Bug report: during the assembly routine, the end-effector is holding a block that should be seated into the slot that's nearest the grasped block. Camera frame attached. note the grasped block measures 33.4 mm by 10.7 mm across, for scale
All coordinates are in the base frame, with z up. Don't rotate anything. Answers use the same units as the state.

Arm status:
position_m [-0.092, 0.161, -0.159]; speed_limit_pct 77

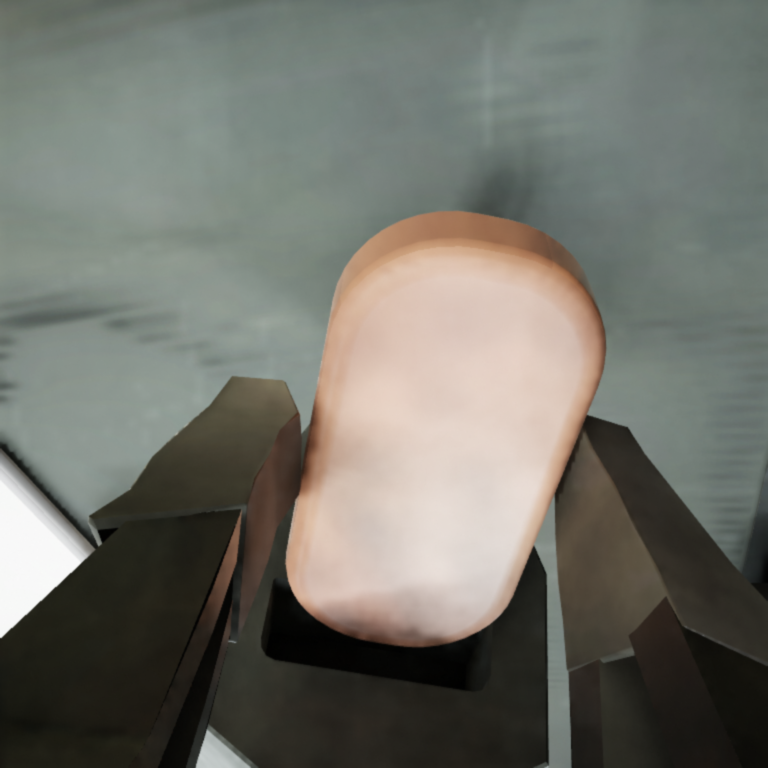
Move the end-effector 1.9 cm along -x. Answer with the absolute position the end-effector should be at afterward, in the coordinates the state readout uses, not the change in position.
[-0.111, 0.161, -0.159]
